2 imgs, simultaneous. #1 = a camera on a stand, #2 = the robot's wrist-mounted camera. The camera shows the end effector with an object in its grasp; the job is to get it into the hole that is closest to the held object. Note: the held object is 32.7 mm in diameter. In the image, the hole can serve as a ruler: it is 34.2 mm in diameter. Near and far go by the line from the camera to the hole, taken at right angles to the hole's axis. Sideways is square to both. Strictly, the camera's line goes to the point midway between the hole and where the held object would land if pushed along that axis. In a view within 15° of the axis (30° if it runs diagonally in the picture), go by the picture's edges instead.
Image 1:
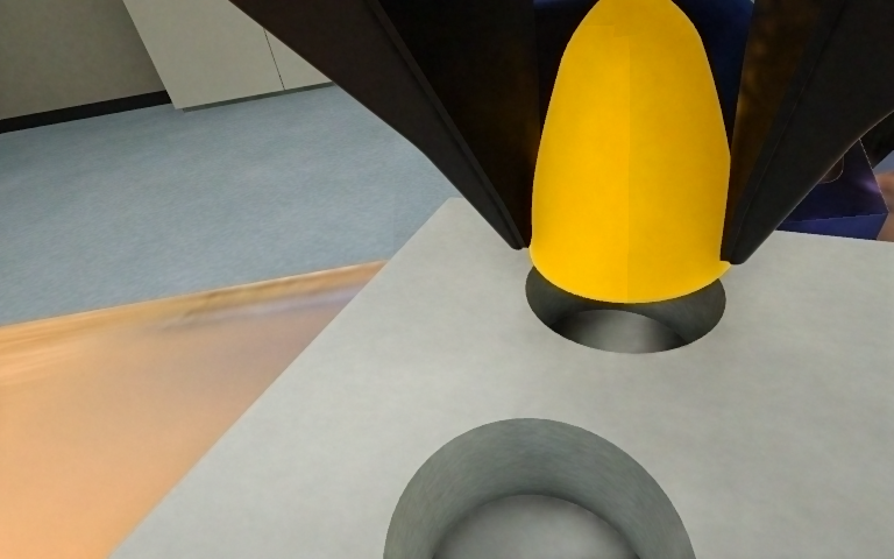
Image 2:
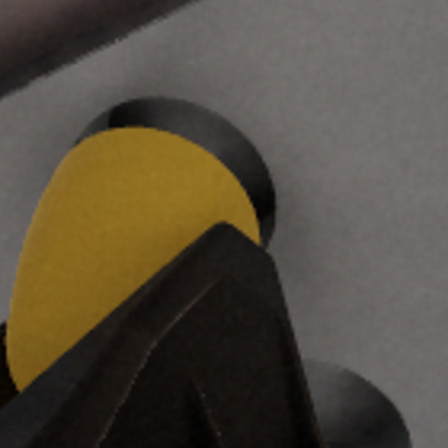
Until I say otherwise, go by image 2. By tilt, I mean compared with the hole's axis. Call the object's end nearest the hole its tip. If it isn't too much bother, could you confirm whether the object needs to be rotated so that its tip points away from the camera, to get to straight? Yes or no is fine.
Yes

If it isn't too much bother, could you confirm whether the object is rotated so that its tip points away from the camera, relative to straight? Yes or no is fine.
No
